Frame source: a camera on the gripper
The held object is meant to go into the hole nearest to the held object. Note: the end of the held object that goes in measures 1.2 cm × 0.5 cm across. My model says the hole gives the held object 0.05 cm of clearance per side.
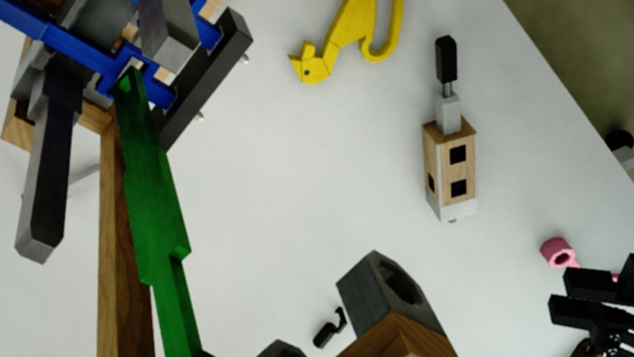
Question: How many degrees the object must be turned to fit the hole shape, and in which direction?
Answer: 7° counterclockwise

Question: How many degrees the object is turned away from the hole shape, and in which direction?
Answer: 7° clockwise

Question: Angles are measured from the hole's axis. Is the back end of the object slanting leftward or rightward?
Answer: It slants rightward.

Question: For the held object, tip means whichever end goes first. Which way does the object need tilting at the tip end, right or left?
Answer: Right

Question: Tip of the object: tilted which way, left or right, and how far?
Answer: 4° to the left

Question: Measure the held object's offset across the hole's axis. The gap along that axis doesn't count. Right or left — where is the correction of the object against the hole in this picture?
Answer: Right

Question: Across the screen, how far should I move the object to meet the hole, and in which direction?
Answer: 1 mm to the right

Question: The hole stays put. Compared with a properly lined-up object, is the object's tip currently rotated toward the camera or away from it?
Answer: The tip is rotated 3° toward the camera.

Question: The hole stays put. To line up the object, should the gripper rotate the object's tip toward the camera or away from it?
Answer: Rotate the tip 3° away from the camera.

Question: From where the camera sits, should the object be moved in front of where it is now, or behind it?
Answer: behind

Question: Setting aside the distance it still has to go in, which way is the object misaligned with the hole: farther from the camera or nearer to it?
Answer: Nearer

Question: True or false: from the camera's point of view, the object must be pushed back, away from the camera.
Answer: True
